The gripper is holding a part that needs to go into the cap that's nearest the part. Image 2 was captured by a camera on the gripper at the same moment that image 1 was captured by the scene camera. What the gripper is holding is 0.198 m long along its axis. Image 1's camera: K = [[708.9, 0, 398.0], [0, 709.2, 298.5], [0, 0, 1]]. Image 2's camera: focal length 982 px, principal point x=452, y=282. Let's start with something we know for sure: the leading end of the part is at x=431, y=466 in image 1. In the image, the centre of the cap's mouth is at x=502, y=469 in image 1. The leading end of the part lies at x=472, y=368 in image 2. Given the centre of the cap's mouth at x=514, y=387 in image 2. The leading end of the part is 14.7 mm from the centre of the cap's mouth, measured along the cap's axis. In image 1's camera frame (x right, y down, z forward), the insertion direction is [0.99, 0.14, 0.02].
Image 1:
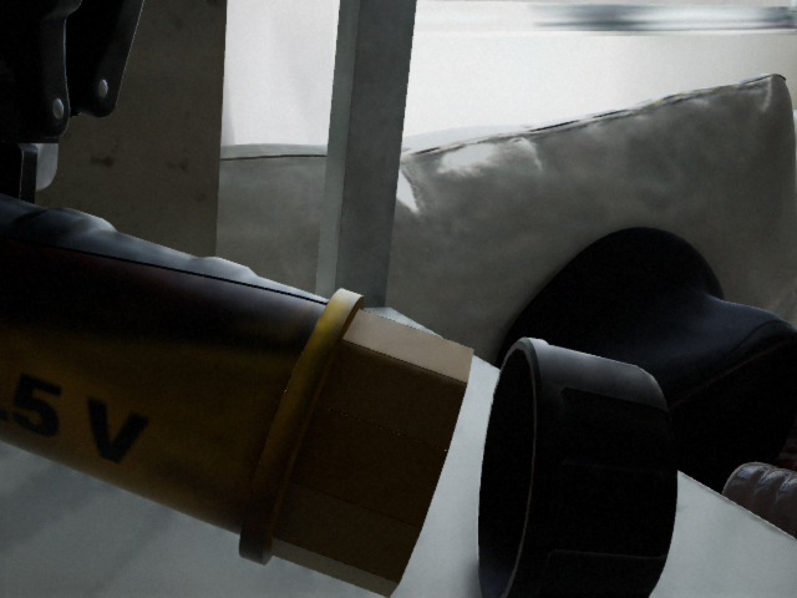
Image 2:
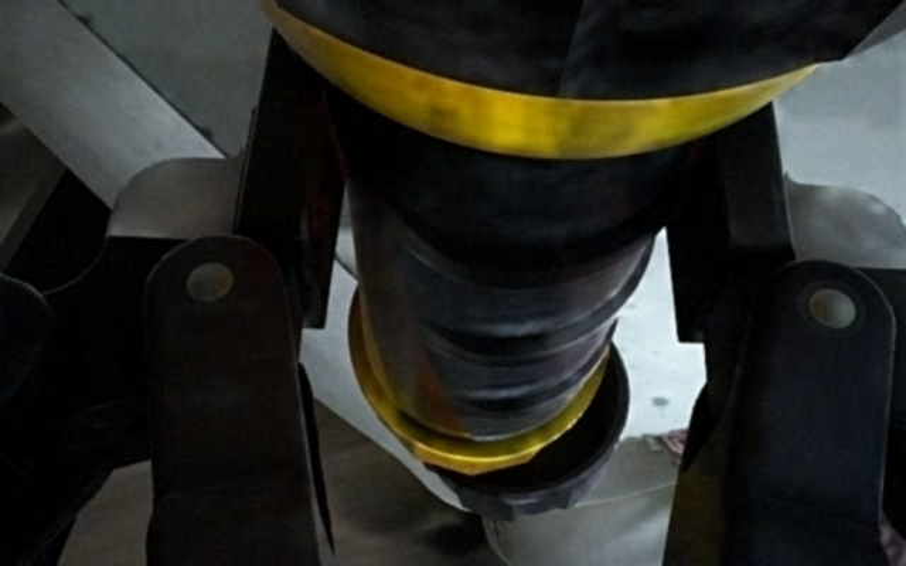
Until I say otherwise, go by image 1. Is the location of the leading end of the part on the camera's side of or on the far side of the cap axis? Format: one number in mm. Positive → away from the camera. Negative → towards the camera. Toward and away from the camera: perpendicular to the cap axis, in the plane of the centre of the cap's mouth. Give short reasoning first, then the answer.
Image 1: leading end at x=431, y=466, cap at x=502, y=469
Image 2: leading end at x=472, y=368, cap at x=514, y=387
Let g be the gap along the axis, d the offset away from image 1's camera, and s the offset downward in image 1
s ≈ 1.2 mm
In image 1 it looks 12.7 mm out along the axis: 0.98 g + 0.19 d = 12.7
In image 2 it looks -8.9 mm across the axis (right is positive): 0.92 d - 0.38 s = -8.9
Solving: g = 14.7 mm, d = -9.2 mm
Answer: -9.2

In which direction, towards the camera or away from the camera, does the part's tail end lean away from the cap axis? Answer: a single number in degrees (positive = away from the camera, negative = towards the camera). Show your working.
If it were straight, the part would be seen about 84° from end-on
It's seen about 86° from end-on
Its tail end leans 86 - 84 = 2° away from the camera, so its leading end points towards the camera
Answer: 2

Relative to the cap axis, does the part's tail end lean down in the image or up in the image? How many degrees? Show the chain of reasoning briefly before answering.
Leading end at x=431, y=466
50 mm back along its center line: x=173, y=375
If it were straight, that would be at x=155, y=427
The difference has a component of 54.9 px up in the image
At about 5.63 px/mm, that's 54.9 / 5.63 = 9.8 mm
Its tail end leans asin(9.8 / 50) = 11° that way, so its leading end points down in the image
Answer: Up, 11°
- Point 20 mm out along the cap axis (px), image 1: x=400, y=455
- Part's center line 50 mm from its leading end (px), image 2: x=486, y=279
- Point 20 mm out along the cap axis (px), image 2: x=513, y=345
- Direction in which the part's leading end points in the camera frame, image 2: [-0.03, 0.38, 0.92]
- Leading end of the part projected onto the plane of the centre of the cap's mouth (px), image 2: x=476, y=397
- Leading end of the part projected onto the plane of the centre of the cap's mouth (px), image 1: x=511, y=477

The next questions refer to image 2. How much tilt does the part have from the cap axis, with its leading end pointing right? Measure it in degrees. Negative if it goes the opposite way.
-5

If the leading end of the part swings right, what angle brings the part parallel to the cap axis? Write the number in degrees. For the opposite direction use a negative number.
5
